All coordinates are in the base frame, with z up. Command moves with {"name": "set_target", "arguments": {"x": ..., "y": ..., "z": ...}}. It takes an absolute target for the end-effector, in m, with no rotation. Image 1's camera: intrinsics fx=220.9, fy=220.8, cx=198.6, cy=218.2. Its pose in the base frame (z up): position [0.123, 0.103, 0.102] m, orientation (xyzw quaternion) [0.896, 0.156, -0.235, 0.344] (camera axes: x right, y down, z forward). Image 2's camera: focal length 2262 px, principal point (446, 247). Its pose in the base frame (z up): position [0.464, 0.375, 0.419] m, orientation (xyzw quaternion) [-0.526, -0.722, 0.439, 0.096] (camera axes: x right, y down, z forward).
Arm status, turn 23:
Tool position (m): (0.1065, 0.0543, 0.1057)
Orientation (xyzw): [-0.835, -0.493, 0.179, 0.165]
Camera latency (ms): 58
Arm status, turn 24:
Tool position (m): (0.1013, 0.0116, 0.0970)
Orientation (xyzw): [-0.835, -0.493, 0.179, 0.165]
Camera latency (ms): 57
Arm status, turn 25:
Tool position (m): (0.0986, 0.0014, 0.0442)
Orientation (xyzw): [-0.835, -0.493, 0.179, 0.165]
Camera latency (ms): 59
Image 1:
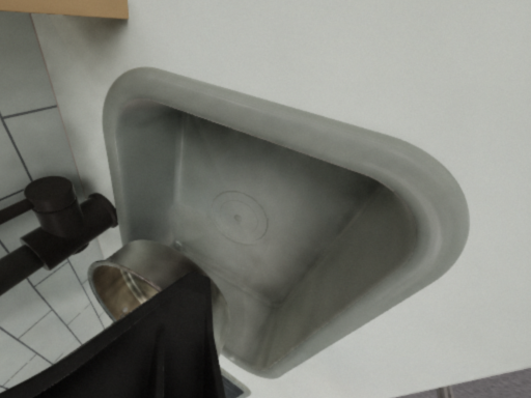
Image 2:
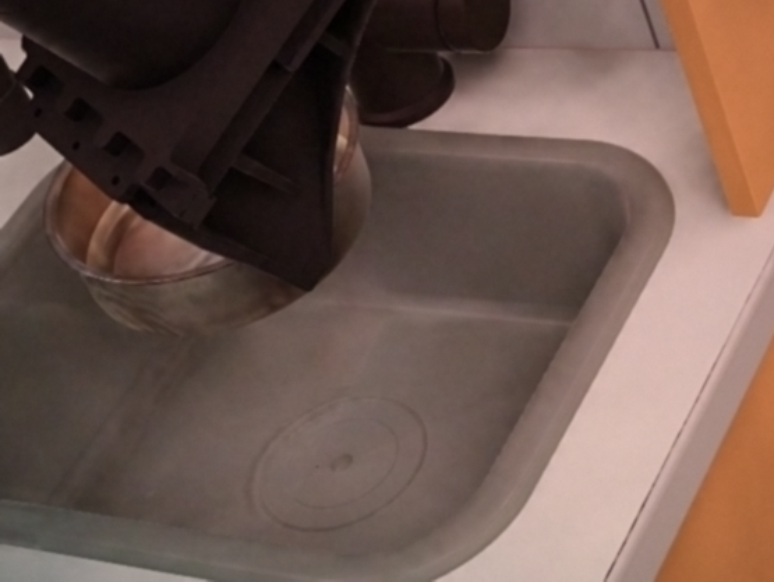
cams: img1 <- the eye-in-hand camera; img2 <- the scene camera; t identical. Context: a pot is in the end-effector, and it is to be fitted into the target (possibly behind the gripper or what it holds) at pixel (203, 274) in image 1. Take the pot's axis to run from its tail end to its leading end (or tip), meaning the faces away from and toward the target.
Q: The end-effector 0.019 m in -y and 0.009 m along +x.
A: {"name": "set_target", "arguments": {"x": 0.1076, "y": -0.0176, "z": 0.0442}}

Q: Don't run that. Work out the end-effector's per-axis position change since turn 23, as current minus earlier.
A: (-0.0079, -0.0529, -0.0615)
